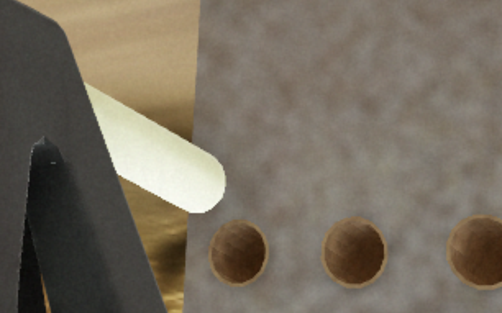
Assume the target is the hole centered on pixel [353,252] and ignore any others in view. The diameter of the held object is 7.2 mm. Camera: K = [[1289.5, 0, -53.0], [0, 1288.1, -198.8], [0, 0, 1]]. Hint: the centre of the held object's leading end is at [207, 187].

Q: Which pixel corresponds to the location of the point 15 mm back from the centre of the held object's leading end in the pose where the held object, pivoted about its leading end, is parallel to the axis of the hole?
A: [145, 149]
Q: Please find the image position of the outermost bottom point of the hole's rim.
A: [359, 284]
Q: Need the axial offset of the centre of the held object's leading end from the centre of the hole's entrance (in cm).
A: 2.1 cm
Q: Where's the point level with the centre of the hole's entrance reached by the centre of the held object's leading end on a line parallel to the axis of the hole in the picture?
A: [282, 234]
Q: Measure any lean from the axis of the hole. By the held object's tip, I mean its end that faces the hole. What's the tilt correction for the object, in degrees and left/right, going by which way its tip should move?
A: 2° left
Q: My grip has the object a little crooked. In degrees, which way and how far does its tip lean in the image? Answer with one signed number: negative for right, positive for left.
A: -2°
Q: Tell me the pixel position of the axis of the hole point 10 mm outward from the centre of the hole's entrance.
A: [320, 230]
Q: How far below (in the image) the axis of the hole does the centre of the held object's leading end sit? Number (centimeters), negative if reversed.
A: -0.4
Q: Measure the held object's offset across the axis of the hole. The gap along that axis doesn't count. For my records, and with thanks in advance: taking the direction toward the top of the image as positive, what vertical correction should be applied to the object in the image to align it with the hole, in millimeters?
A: -4 mm
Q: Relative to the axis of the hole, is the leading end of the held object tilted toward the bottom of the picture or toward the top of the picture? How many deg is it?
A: 0°
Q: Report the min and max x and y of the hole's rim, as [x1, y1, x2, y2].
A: [324, 220, 384, 284]
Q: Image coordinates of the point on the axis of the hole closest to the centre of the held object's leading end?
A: [281, 204]
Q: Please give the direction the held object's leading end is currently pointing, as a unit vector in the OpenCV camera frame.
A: [0.63, 0.47, 0.62]
